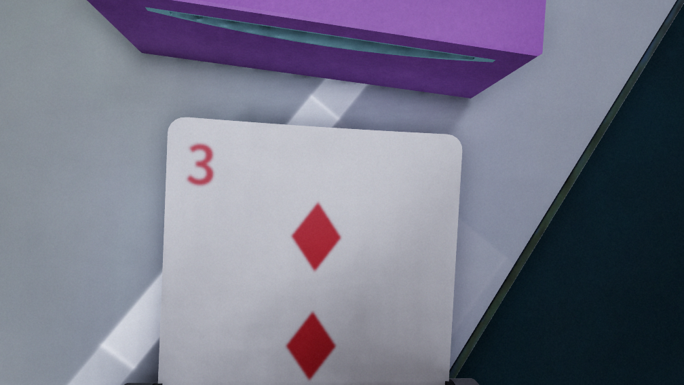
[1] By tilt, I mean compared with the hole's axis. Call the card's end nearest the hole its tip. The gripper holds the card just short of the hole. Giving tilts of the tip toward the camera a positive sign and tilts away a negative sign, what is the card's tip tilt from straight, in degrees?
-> +4°
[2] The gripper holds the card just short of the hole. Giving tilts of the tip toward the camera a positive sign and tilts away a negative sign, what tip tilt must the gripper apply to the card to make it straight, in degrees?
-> -4°
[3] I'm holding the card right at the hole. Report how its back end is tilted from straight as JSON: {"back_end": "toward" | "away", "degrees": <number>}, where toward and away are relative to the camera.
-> {"back_end": "away", "degrees": 4}
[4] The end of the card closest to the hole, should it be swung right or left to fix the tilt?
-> It should be swung right.
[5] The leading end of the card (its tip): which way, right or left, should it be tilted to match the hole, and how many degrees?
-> Right, 3°
